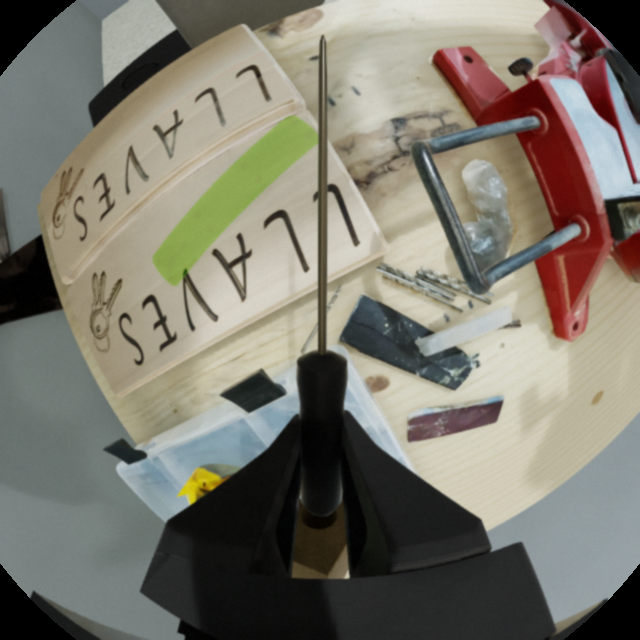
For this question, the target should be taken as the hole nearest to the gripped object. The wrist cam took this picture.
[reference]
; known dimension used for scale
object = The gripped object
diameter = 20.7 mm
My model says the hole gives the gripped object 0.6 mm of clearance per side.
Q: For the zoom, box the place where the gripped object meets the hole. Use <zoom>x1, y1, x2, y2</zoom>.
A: <zoom>170, 330, 390, 550</zoom>
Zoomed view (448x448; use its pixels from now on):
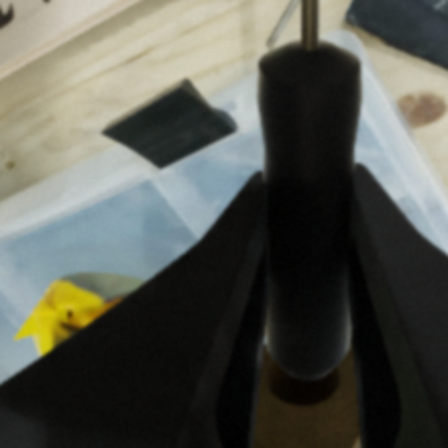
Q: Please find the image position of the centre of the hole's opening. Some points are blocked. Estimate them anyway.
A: (303,377)
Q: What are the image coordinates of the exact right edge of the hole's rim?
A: (340,375)
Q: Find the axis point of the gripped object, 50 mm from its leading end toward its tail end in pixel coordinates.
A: (308,224)
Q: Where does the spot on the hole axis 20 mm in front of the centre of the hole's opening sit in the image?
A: (301,336)
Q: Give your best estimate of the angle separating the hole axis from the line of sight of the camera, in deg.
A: 37 deg
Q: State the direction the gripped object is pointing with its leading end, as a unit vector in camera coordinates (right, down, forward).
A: [0.00, 0.96, 0.29]
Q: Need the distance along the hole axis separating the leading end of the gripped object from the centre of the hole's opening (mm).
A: 22.8 mm
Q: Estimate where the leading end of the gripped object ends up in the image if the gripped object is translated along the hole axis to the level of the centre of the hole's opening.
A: (309,405)
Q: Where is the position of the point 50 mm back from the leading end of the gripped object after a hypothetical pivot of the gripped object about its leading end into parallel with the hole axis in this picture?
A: (303,211)
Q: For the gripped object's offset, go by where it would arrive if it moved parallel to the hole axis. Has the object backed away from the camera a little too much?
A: No
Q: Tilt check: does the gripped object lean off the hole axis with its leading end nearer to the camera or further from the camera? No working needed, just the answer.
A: further
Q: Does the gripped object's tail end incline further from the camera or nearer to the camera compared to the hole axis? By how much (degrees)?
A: nearer, 5 deg
